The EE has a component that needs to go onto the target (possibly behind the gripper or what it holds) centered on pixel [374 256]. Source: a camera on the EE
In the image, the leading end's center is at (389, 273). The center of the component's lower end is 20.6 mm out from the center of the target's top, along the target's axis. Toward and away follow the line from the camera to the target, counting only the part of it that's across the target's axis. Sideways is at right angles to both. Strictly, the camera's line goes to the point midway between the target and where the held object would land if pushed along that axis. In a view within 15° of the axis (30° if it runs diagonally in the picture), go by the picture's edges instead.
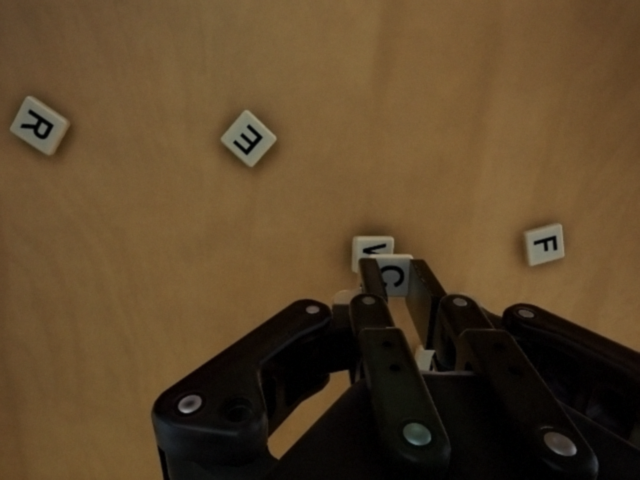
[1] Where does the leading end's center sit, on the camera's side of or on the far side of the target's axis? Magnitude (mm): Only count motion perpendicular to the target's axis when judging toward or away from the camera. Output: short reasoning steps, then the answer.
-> Leading end at (389, 273), target at (374, 256)
Gap along the axis ≈ 20.6 mm
Pushed straight on, it lands at (380, 257)
Its miss has a component of 3.3 px away from the camera
Scale that way ≈ 1.88 px/mm
Offset = 3.3 / 1.88 = 1.8 mm
Final answer: far side, 1.8 mm
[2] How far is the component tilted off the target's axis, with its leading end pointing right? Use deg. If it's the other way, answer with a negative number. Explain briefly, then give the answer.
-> Leading end at (389, 273)
10 mm back along its center line: (393, 282)
If it were straight, that would be at (394, 283)
The difference has a component of 0.4 px left
At about 2.42 px/mm, that's 0.4 / 2.42 = 0.2 mm
Its rear end leans asin(0.2 / 10) = 1° that way, so its leading end points right
Final answer: +1
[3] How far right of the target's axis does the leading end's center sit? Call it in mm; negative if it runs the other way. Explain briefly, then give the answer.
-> Leading end at (389, 273), target at (374, 256)
Gap along the axis ≈ 20.6 mm
Pushed straight on, it lands at (380, 257)
Its miss has a component of 5.3 px right
Scale that way ≈ 2.05 px/mm
Offset = 5.3 / 2.05 = 2.6 mm
Final answer: +2.6
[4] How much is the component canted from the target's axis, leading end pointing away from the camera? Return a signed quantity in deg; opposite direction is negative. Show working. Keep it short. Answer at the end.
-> If it were straight, the component would be seen about 26° from end-on
It's seen about 23° from end-on
Its rear end leans 26 - 23 = 3° towards the camera, so its leading end points away from the camera
Final answer: +3
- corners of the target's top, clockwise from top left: (356, 238), (394, 238), (392, 274), (354, 274)
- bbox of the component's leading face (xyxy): [366, 253, 412, 293]
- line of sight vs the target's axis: 23°
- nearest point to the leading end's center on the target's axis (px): (382, 273)
